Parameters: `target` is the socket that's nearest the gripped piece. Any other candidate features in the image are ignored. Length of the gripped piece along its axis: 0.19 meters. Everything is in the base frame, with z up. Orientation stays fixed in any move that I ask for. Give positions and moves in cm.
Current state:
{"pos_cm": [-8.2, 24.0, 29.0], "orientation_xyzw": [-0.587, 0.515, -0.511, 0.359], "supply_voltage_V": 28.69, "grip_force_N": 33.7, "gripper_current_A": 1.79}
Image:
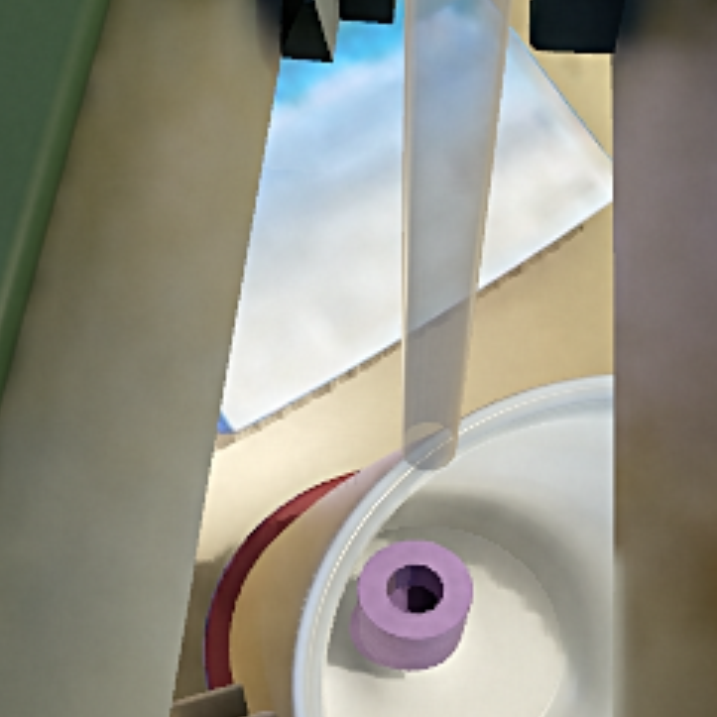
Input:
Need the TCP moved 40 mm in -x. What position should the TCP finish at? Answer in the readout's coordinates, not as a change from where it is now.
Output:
[-12.2, 24.0, 29.0]
